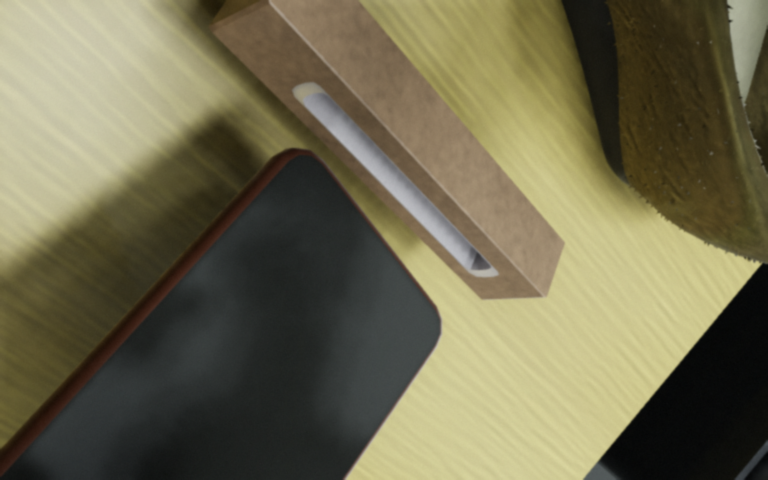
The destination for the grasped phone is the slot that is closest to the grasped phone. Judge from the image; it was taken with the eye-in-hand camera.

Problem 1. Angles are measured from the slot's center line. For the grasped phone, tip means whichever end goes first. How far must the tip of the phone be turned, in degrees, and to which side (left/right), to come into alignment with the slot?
12 degrees, left
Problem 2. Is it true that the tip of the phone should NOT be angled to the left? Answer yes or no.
no
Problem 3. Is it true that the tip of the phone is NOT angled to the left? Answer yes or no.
yes
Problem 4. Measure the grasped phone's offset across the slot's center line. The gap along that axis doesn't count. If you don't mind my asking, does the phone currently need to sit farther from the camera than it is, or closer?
closer
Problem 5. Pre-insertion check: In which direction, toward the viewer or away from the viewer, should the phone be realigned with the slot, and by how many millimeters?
Toward the viewer, 14.0 mm
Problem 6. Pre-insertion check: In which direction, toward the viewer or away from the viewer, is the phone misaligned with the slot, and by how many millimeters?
Away from the viewer, 14.0 mm
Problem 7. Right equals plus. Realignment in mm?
1.4 mm
